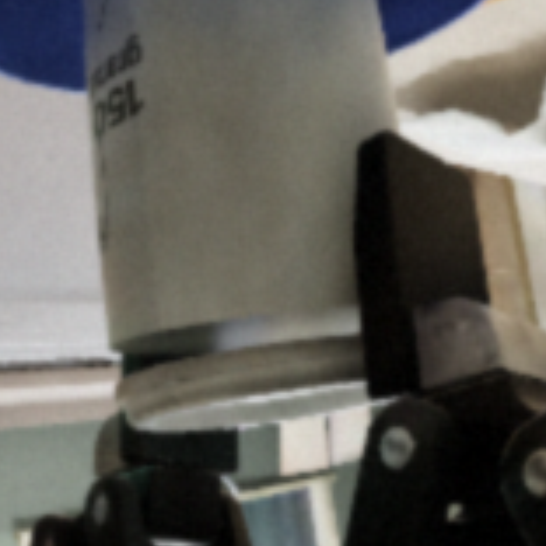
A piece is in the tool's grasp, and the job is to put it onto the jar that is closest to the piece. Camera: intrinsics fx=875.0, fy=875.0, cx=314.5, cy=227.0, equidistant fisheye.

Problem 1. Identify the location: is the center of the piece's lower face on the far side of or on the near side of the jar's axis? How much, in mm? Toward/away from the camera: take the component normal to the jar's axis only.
Unclear from this view: probably between 6.0 mm to the near side and 17.0 mm to the far side. A closer look or another angle would help.
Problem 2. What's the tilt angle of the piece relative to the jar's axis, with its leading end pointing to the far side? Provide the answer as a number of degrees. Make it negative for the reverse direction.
4.8
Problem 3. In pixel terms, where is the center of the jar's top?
(271, 333)
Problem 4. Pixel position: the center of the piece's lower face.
(279, 369)
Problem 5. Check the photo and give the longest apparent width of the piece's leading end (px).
333 px
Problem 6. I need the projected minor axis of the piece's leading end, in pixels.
47 px
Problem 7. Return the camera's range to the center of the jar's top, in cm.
13.4 cm
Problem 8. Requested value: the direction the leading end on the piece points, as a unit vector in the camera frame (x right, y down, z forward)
[-0.15, -0.95, 0.29]
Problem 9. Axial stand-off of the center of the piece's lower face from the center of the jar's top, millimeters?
5.6 mm
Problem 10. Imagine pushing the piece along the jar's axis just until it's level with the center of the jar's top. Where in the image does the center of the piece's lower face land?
(275, 332)
